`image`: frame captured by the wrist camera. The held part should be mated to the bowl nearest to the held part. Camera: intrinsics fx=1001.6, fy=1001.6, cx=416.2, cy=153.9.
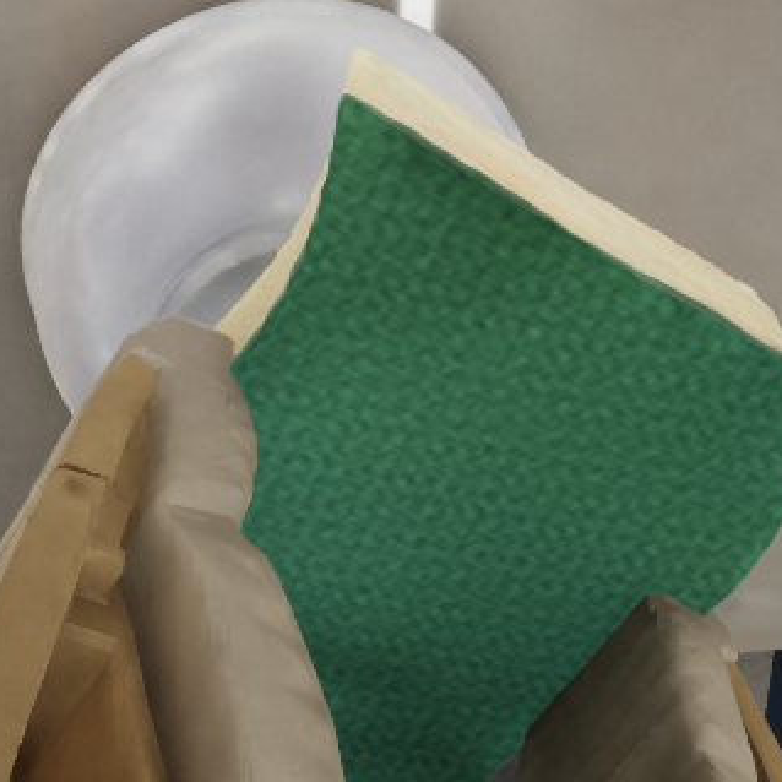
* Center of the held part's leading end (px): (385, 452)
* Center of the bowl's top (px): (302, 379)
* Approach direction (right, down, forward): [-0.14, -0.25, 0.96]
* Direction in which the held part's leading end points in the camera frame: [0.00, -0.33, 0.94]
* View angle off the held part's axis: 36 degrees
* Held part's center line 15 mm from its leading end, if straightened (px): (397, 509)
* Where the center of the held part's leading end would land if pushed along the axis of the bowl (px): (366, 362)
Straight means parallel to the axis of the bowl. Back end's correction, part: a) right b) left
a
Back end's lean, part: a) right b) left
b
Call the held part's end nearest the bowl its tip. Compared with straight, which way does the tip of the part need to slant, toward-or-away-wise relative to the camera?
Away from the camera
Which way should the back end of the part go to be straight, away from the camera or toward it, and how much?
Toward the camera, 4 degrees.
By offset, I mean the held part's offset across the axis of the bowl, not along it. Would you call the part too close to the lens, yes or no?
Yes
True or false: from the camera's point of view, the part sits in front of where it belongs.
True
